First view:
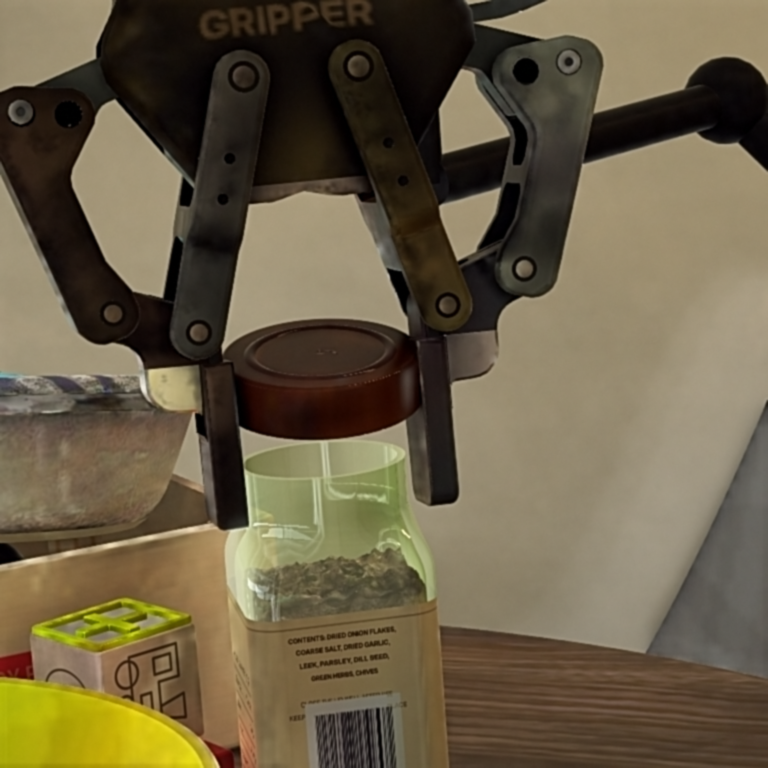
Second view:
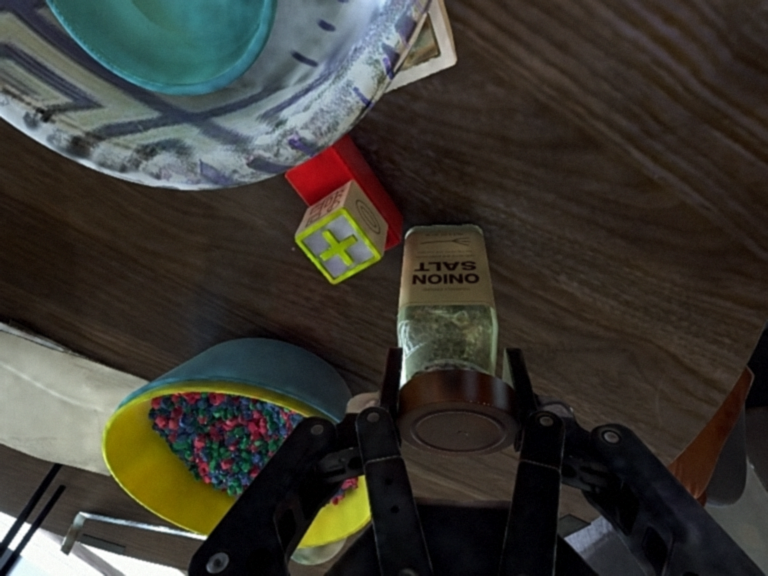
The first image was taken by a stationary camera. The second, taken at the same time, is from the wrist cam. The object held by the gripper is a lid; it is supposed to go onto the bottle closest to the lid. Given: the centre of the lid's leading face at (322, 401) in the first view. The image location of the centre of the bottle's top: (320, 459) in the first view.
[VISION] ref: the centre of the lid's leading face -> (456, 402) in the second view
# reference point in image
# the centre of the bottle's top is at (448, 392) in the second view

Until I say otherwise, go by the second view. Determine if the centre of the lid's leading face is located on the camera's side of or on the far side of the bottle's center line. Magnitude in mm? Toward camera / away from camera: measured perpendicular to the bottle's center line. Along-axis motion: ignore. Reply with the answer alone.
7.8 mm to the camera's side
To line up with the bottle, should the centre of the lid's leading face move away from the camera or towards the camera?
Away
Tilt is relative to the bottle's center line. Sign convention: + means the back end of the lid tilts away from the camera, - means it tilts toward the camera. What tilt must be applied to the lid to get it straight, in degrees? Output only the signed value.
-10.5
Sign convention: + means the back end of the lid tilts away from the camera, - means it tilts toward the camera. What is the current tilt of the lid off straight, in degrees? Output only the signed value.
+10.5
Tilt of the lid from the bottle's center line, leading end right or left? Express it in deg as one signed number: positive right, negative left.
0.9
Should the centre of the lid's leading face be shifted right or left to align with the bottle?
Left
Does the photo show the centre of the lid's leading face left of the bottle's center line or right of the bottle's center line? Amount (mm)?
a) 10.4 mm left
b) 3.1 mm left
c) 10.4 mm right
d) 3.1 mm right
d
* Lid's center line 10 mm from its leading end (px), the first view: (320, 360)
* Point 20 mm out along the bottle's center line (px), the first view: (313, 371)
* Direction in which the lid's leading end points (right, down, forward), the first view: [0.04, 0.93, 0.37]
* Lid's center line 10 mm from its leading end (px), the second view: (457, 426)
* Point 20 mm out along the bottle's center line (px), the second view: (449, 434)
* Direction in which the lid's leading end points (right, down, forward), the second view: [0.08, -0.73, 0.68]
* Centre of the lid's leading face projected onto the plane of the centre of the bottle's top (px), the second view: (455, 379)
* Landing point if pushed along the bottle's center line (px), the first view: (326, 450)
